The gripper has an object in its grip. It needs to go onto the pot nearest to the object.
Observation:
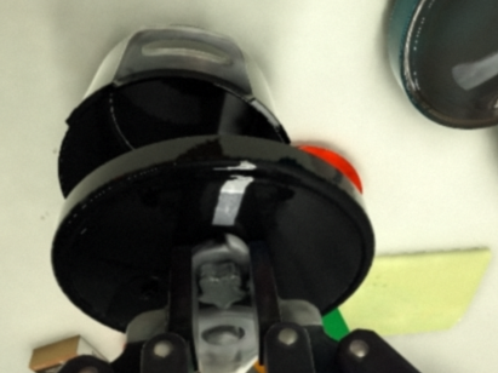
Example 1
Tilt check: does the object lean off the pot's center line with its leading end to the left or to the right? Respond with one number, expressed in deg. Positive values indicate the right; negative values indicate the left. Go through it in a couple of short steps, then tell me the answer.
Leading end at (220, 252)
30 mm back along its center line: (222, 318)
If it were straight, that would be at (222, 310)
The difference has a component of 0.7 px to the right
At about 2.76 px/mm, that's 0.7 / 2.76 = 0.3 mm
Its tail end leans asin(0.3 / 30) = 1° that way, so its leading end points to the left
Answer: -1
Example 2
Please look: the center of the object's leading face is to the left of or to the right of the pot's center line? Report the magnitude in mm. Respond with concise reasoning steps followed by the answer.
Leading end at (220, 252), pot at (180, 186)
Gap along the axis ≈ 54.8 mm
Pushed straight on, it lands at (216, 174)
Its miss has a component of 36.1 px to the right
Scale that way ≈ 2.05 px/mm
Offset = 36.1 / 2.05 = 17.6 mm
Answer: Right, 17.6 mm
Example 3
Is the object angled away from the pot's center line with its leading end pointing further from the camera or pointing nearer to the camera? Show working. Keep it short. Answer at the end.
If it were straight, the object would be seen about 44° from end-on
It's seen about 54° from end-on
Its tail end leans 54 - 44 = 10° further from the camera, so its leading end points nearer to the camera
Answer: Nearer
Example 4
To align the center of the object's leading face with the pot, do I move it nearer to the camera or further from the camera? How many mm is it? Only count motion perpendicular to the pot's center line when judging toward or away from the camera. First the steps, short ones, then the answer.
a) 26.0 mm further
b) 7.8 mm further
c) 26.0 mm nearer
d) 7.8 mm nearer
Leading end at (220, 252), pot at (180, 186)
Gap along the axis ≈ 54.8 mm
Pushed straight on, it lands at (216, 174)
Its miss has a component of 12.8 px nearer to the camera
Scale that way ≈ 1.65 px/mm
Offset = 12.8 / 1.65 = 7.8 mm
Answer: b
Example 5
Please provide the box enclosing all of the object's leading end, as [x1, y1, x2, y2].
[55, 133, 370, 325]
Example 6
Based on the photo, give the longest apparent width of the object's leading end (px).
315 px
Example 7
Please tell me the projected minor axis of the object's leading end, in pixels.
191 px
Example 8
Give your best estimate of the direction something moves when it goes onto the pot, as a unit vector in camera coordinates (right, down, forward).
[-0.12, -0.67, 0.73]
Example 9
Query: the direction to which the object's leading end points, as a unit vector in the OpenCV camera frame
[-0.11, -0.78, 0.62]
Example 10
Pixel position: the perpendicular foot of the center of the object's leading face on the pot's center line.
(176, 266)
